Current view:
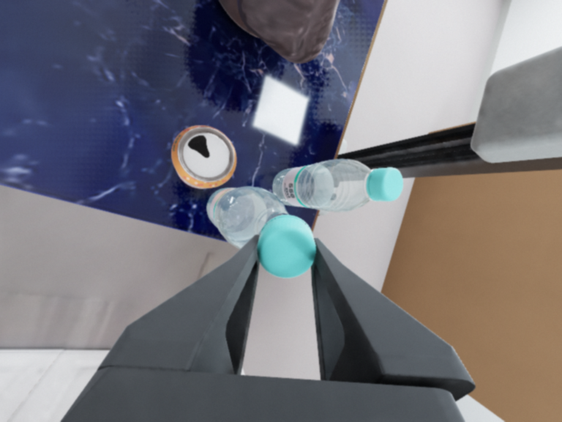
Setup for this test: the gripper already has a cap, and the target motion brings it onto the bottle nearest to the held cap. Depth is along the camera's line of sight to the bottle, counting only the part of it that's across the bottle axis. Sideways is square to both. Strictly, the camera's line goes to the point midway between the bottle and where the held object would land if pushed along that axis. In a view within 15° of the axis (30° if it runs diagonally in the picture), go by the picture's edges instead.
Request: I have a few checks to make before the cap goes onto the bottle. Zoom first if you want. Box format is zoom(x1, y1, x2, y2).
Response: zoom(210, 170, 330, 290)
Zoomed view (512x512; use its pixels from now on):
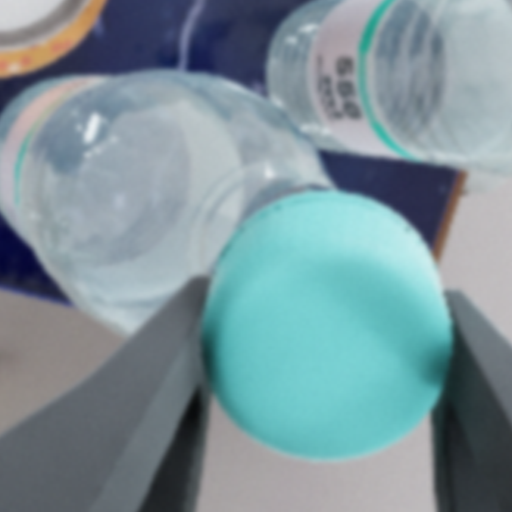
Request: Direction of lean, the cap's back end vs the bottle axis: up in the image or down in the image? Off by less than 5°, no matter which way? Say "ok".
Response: Down
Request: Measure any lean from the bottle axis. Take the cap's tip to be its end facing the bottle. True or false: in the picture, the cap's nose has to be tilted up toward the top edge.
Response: False
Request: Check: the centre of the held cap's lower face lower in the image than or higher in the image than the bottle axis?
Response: Lower
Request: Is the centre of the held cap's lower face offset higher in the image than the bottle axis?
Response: No
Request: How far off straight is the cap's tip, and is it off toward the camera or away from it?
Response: 19°, away from the camera
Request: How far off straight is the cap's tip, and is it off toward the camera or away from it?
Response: 19°, away from the camera
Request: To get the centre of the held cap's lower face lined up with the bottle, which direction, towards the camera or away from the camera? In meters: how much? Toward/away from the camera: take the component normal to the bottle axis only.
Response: Away, 0.007 m
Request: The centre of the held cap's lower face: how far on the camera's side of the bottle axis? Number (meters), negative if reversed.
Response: 0.007
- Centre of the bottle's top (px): (275, 248)
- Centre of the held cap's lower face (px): (324, 299)
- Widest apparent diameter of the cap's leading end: 229 px
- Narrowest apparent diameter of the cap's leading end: 209 px
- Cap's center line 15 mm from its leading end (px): (326, 352)
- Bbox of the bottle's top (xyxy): [189, 159, 354, 337]
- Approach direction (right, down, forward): [-0.43, -0.09, 0.90]
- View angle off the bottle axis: 26°
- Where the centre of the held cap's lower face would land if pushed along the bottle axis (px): (234, 254)
